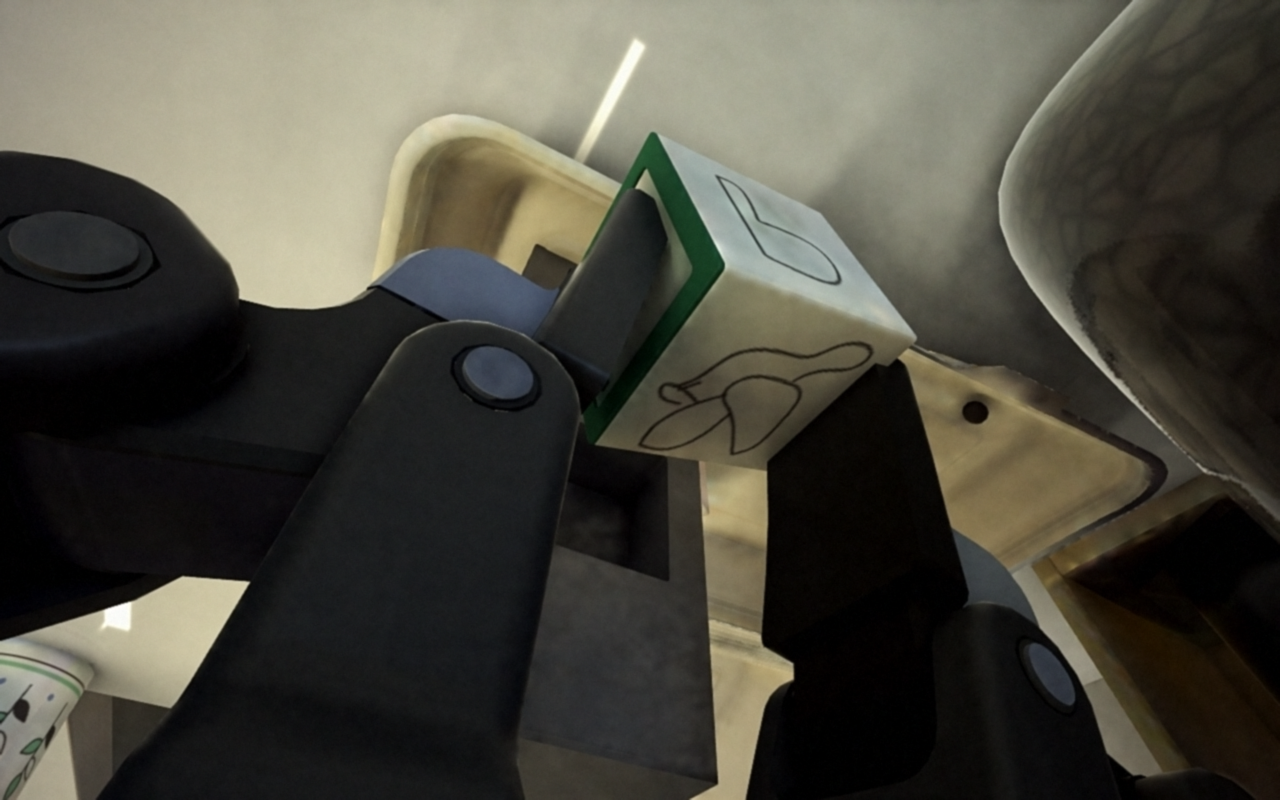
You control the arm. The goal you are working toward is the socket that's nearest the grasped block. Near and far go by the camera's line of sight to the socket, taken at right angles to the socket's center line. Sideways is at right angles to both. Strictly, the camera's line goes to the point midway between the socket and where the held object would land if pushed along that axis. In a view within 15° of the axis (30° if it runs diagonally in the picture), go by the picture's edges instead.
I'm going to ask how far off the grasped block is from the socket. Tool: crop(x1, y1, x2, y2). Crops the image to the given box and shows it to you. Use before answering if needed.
crop(390, 130, 970, 710)
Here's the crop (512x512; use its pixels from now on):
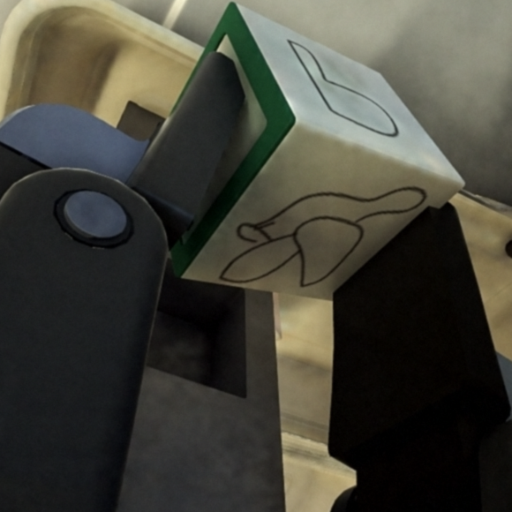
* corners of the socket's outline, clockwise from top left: [117, 237], [246, 289], [246, 399], [83, 344]
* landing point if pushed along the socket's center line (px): [180, 313]
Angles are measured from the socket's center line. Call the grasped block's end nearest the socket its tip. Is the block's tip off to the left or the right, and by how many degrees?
The left, 2°
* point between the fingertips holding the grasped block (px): [302, 172]
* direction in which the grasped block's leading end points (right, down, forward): [-0.48, 0.64, 0.60]
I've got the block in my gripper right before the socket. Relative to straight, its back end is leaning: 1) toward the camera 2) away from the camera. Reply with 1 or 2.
1
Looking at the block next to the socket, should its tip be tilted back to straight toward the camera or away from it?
Its tip should be tilted back toward the camera.
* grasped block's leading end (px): [241, 225]
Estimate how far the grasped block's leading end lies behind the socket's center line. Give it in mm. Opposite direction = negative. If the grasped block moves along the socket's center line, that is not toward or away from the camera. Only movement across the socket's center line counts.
0.3
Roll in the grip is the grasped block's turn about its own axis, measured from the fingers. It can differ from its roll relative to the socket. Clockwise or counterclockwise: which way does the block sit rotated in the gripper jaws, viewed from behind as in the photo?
Counterclockwise
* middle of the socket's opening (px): [177, 312]
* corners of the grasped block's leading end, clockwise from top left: [149, 150], [287, 190], [335, 303], [172, 278]
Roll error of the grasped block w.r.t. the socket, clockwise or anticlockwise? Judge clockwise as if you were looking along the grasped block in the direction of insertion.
anticlockwise
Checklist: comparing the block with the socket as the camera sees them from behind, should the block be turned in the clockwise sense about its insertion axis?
Yes
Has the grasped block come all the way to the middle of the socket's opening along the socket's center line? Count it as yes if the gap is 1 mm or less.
no
